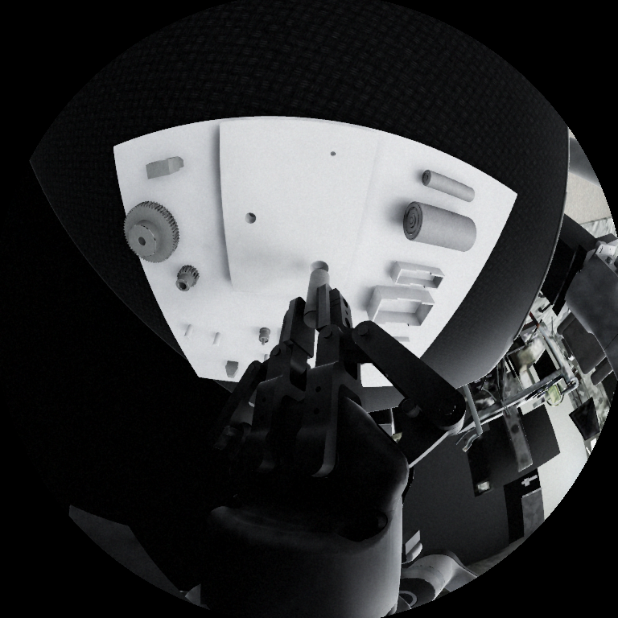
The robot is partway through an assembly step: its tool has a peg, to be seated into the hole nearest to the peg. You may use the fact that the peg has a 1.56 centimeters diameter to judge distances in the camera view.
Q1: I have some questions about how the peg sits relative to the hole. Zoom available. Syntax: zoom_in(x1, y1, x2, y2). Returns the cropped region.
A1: zoom_in(270, 230, 380, 340)
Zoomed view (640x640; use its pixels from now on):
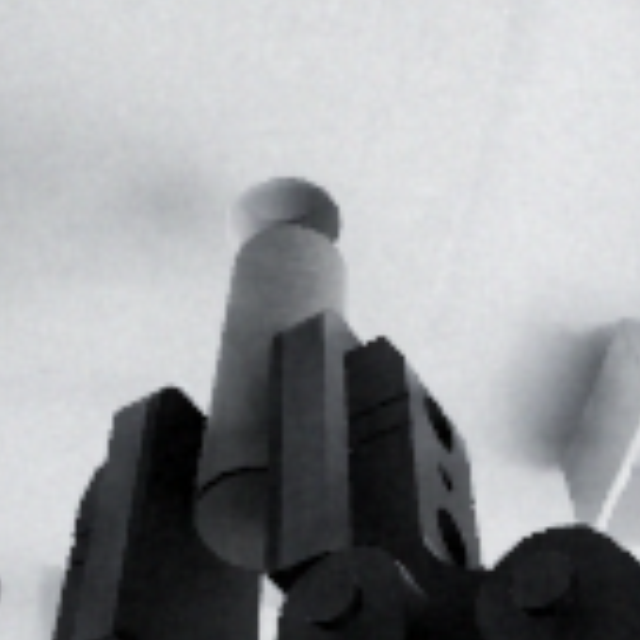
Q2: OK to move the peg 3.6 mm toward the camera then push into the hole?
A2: No. That move goes the wrong way. Tilt the peg's back end 6° right and 4° away from the camera, pivoting on its leading end. Shift the peg 3.6 mm away from the camera. Then slide it straight in.
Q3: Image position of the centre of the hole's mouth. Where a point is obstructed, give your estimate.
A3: x=283, y=225
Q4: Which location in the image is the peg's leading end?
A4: x=290, y=272
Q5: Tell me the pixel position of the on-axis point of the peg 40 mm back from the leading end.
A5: x=269, y=467
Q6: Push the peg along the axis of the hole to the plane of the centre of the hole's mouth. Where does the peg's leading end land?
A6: x=284, y=205
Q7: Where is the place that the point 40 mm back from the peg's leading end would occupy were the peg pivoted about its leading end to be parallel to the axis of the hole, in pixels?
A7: x=307, y=484
